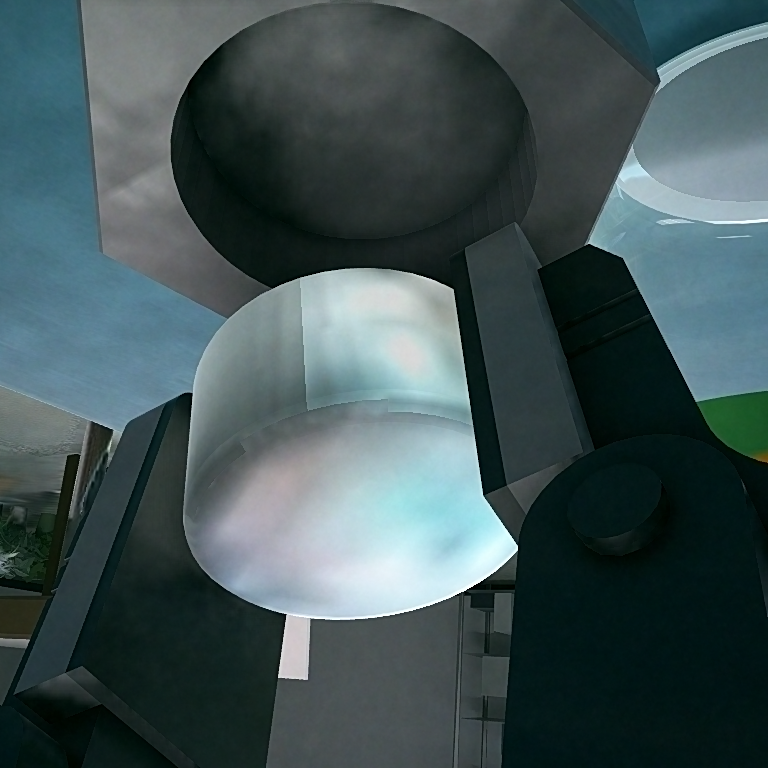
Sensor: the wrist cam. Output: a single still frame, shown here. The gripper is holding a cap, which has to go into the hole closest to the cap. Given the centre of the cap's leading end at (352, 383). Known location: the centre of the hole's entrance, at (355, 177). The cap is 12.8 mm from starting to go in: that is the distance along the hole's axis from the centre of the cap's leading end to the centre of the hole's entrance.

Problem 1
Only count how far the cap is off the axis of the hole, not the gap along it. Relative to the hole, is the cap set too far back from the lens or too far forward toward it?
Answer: Too far back from the lens, 16 mm.
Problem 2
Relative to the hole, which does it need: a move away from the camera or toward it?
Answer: toward
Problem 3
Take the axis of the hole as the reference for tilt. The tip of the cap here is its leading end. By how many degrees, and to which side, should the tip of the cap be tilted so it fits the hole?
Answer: 7° to the right
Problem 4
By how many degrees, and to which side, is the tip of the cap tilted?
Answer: 7° to the left
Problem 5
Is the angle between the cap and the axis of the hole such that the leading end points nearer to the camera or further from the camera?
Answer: further
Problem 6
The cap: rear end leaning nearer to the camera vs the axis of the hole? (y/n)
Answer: yes
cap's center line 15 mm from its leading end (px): (367, 500)
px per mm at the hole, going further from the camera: 8.3
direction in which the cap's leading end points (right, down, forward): [-0.12, -0.71, 0.70]
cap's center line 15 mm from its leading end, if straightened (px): (347, 508)
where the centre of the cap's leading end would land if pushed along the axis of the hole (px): (355, 295)
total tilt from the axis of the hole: 8°
